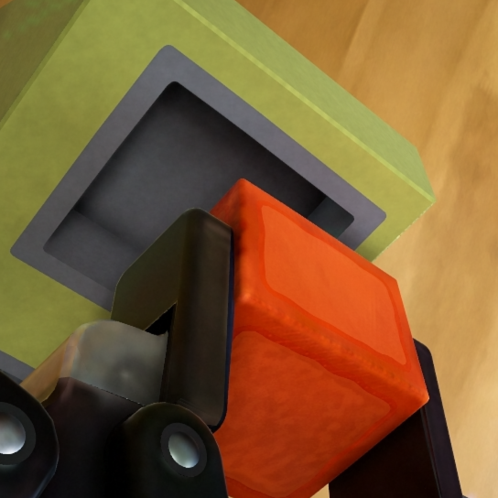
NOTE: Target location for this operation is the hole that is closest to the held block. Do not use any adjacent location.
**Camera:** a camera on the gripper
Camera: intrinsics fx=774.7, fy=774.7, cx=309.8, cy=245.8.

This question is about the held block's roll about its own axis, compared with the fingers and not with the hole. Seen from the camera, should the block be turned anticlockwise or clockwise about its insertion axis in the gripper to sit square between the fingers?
Clockwise

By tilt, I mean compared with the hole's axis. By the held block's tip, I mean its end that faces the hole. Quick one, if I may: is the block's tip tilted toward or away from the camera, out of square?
Toward

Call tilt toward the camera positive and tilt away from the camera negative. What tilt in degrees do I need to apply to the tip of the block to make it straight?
-6°

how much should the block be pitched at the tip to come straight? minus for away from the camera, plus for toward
-6°

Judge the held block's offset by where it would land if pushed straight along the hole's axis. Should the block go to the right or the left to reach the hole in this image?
The left

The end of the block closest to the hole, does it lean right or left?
It leans left.

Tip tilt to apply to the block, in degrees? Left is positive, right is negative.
-4°

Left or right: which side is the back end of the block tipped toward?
Right

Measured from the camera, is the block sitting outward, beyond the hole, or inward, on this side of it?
Outward

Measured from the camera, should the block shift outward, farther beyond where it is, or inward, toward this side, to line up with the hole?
Inward
